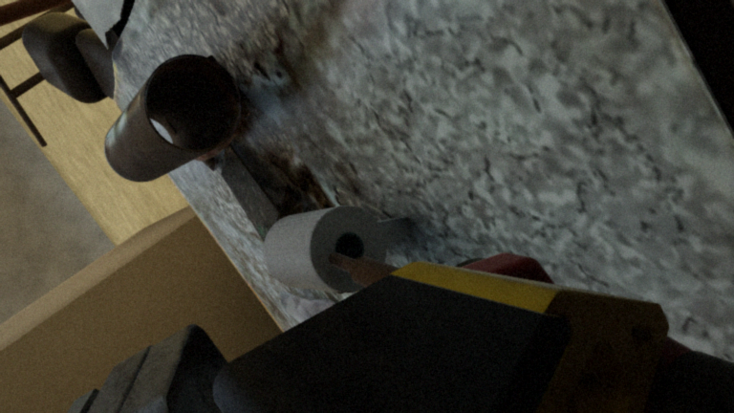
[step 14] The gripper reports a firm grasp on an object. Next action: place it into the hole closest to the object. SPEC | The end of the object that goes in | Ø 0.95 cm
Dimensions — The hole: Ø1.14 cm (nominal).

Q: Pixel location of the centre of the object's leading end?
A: (327, 256)
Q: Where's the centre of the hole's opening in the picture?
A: (349, 248)
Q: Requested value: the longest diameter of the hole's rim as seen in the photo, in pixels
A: 30
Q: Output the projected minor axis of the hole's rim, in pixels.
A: 26
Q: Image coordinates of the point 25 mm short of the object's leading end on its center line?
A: (354, 267)
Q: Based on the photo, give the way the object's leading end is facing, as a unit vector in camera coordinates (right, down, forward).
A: [-0.43, -0.07, 0.90]
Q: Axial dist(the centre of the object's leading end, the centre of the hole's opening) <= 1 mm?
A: yes
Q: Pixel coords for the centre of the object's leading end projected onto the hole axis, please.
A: (350, 248)
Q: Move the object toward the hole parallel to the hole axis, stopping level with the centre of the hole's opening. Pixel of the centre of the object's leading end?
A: (327, 256)
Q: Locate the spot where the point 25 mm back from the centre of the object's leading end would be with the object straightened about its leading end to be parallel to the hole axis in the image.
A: (358, 255)
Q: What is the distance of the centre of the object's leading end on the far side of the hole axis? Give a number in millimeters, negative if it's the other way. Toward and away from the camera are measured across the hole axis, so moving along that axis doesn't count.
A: -9.8
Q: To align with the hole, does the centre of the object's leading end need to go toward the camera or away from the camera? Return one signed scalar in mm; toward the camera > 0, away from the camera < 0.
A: -9.8
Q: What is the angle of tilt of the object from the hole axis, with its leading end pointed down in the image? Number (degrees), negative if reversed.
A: -9
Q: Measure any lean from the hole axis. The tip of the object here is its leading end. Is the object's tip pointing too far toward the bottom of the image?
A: No
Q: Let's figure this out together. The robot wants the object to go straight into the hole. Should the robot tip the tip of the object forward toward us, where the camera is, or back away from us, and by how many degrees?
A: Forward toward us, 3 degrees.
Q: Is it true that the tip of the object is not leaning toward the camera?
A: Yes
